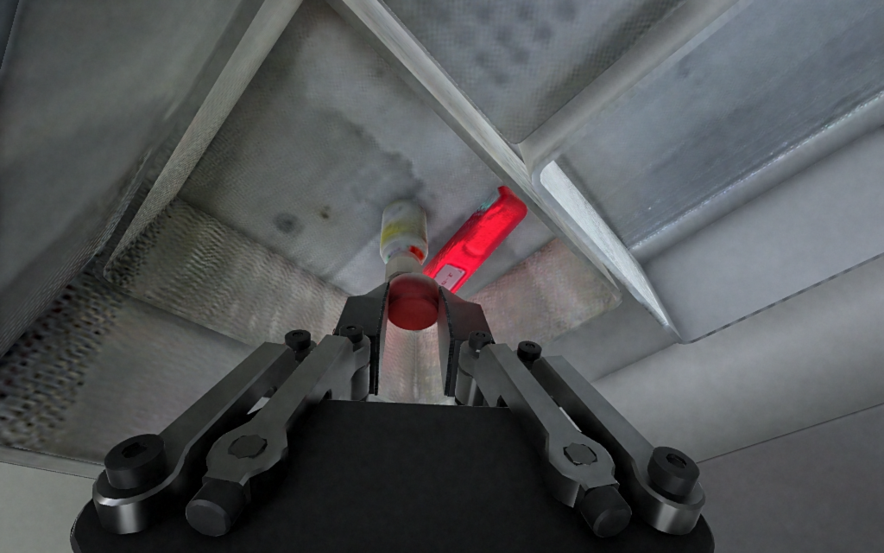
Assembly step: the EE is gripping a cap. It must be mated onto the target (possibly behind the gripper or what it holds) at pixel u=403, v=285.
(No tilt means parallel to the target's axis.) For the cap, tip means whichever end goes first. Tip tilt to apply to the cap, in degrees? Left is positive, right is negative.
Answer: +4.4°
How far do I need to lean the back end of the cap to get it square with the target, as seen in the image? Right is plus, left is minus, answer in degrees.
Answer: 4.4°
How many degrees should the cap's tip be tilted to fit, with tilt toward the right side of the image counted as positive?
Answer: -4.4°
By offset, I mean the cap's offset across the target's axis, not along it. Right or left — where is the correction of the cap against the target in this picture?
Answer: Left
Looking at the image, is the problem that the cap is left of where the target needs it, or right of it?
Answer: It's right of it.
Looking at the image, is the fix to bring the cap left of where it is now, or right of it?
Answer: The fix is to bring it left.
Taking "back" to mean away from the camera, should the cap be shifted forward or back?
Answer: back
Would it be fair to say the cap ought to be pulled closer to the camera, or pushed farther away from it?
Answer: pushed
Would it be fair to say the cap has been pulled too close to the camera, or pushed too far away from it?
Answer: pulled
